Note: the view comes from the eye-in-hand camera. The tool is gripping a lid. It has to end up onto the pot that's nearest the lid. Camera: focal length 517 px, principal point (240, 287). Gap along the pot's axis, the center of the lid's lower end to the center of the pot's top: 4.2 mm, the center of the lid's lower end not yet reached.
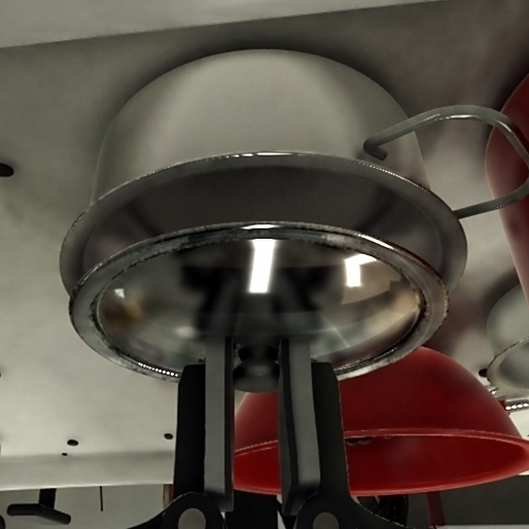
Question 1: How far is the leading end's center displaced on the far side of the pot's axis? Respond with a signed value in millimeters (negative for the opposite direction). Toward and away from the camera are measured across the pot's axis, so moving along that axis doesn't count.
9.4
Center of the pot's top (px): (261, 292)
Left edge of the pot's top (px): (69, 298)
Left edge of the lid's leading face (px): (98, 327)
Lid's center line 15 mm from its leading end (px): (258, 377)
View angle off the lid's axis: 65 degrees
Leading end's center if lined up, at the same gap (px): (261, 306)
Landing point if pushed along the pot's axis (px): (256, 309)
